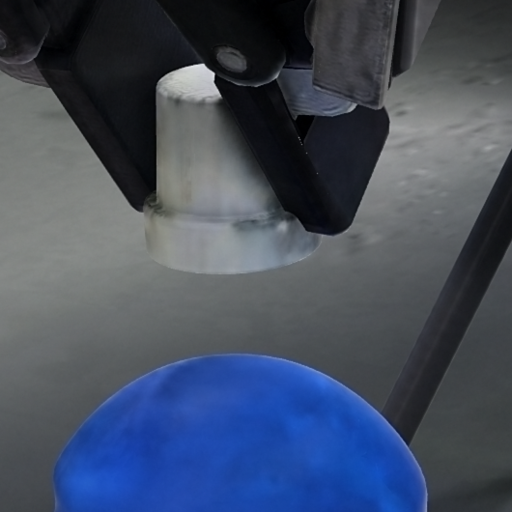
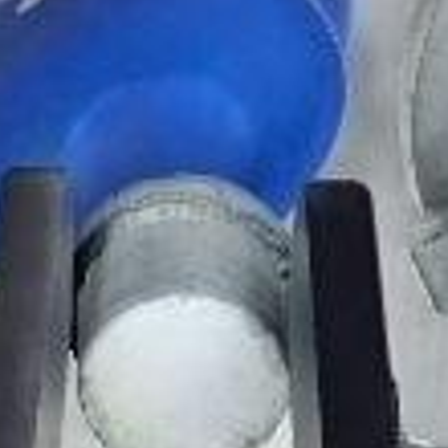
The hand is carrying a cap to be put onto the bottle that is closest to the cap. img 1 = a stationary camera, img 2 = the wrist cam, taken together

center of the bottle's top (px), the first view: (213, 369)
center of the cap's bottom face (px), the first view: (234, 244)
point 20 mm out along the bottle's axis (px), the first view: (203, 244)
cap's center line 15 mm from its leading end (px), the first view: (228, 145)
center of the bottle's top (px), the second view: (136, 208)
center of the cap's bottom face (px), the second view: (181, 282)
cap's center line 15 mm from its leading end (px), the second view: (183, 344)
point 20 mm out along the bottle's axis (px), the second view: (135, 285)
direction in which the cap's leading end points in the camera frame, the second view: [0.00, -0.18, 0.98]
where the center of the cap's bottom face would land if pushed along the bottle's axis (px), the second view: (177, 204)
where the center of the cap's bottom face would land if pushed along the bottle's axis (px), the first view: (244, 372)
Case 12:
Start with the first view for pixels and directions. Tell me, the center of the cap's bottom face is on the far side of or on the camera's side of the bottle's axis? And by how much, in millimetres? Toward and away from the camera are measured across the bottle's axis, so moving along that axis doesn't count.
2 mm to the camera's side
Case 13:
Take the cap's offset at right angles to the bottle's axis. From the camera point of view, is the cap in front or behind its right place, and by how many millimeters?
In front, 2 mm
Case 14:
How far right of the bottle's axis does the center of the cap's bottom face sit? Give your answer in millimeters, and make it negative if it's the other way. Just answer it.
5
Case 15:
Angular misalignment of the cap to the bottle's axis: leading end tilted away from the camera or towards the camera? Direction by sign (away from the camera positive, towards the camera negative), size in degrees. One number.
-3.6
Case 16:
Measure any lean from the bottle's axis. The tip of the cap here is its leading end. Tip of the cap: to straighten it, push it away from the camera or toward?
Away
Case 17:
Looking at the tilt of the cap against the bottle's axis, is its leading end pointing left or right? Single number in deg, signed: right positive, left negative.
-1.0
